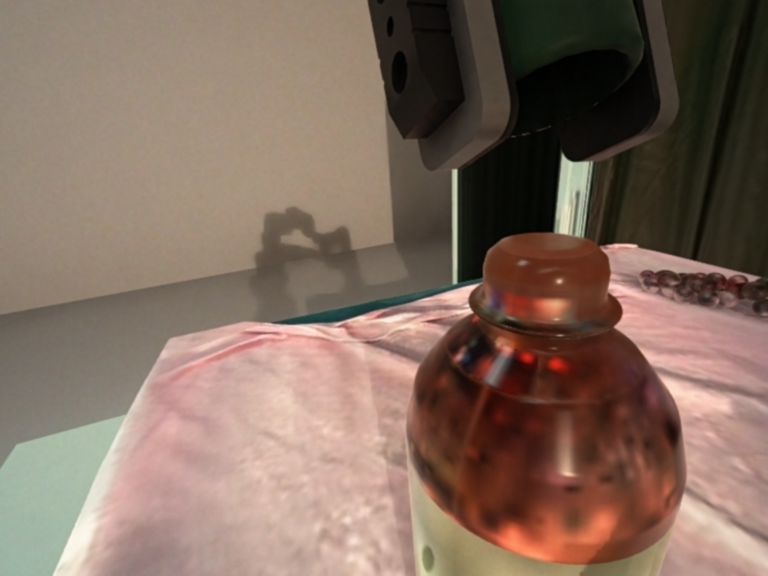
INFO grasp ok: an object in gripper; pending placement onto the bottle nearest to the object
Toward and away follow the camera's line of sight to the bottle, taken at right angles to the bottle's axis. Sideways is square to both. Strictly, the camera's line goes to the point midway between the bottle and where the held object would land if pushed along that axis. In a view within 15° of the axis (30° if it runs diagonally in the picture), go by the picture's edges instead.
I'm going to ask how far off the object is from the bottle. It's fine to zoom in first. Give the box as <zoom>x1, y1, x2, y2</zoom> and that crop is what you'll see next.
<zoom>328, 0, 768, 440</zoom>
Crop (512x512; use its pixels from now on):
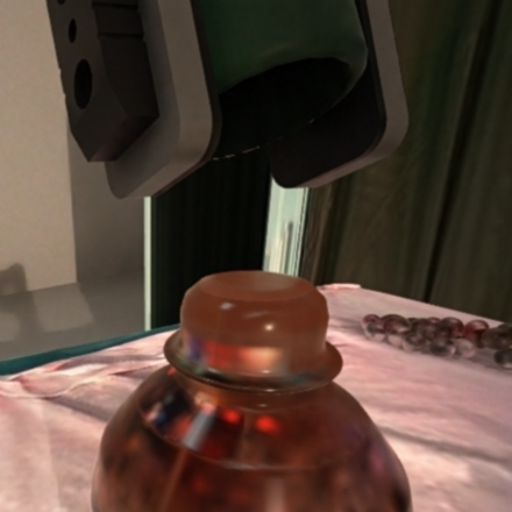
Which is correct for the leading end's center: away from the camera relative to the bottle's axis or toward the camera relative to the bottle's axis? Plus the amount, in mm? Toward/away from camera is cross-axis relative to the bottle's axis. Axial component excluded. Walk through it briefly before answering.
Leading end at (257, 119), bottle at (253, 280)
Gap along the axis ≈ 27.4 mm
Pushed straight on, it lands at (244, 282)
Its miss has a component of 2.6 px toward the camera
Scale that way ≈ 1.49 px/mm
Offset = 2.6 / 1.49 = 1.7 mm
=> 1.7 mm toward
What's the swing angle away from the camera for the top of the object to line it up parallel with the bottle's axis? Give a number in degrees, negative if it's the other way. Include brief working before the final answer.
If it were straight, the object would be seen about 92° from end-on
It's seen about 113° from end-on
Its top leans 113 - 92 = 21° away from the camera, so its leading end points toward the camera
=> -21
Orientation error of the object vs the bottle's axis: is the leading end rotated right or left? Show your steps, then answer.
Leading end at (257, 119)
10 mm back along its center line: (243, 61)
If it were straight, that would be at (263, 46)
The difference has a component of 20.3 px left
At about 6.9 px/mm, that's 20.3 / 6.9 = 2.9 mm
Its top leans asin(2.9 / 10) = 17° that way, so its leading end points right
=> Right
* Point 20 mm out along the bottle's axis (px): (263, 166)
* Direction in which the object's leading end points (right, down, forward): [0.20, 0.98, -0.08]
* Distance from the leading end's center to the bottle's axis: 2.3 mm
